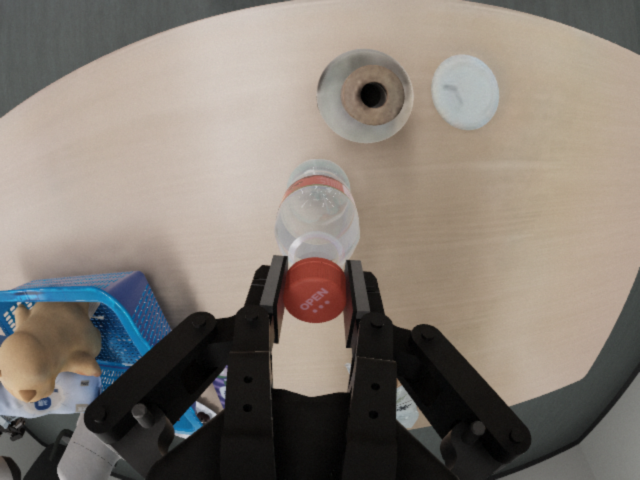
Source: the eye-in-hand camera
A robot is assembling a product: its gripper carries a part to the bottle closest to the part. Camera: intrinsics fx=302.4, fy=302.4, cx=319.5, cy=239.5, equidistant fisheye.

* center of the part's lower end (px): (315, 281)
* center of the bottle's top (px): (316, 258)
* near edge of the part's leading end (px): (316, 256)
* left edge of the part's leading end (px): (285, 280)
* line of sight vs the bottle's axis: 29.9 degrees
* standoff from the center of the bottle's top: 25.4 mm
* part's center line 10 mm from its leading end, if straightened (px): (315, 294)
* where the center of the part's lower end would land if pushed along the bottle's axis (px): (316, 255)
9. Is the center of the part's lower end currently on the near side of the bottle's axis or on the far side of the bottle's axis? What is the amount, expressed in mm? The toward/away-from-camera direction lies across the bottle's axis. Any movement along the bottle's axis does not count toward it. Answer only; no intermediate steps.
1.9 mm to the near side
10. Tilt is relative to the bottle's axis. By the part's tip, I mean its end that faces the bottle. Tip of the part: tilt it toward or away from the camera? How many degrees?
Away, 5.9°
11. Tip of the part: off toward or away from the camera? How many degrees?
Toward, 5.9°
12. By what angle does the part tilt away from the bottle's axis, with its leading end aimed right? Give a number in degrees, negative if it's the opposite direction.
0.9
